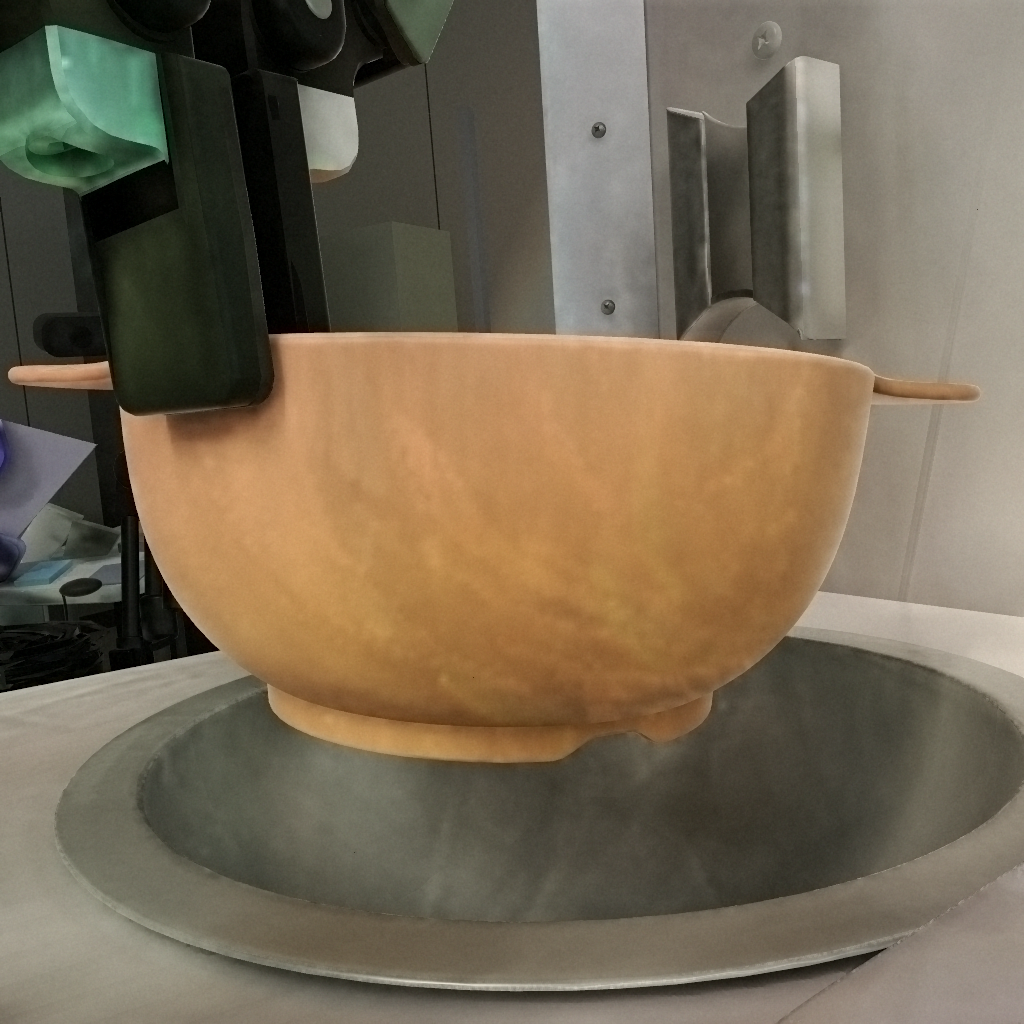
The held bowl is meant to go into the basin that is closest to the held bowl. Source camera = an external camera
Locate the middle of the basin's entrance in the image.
[572, 719]

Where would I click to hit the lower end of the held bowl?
[491, 695]

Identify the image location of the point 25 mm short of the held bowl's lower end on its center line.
[493, 552]

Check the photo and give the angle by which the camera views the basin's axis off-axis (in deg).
73

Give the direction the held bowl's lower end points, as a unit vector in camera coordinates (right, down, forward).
[-0.02, 1.00, 0.07]

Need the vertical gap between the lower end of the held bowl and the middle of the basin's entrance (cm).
0.52

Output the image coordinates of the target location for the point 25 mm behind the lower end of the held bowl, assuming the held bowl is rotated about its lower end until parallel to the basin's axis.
[482, 553]

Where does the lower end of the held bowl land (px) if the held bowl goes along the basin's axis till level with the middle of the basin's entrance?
[493, 724]

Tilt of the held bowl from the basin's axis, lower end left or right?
left

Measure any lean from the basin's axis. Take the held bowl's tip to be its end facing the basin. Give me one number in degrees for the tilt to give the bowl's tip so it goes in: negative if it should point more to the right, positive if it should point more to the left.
-4°

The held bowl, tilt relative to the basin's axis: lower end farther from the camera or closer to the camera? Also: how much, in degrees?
1 deg closer

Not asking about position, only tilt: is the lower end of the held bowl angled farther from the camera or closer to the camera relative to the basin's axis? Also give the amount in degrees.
1 deg closer

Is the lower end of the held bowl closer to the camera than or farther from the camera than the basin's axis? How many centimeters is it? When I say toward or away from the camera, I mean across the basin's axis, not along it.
0.02 cm closer

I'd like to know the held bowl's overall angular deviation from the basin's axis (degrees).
5
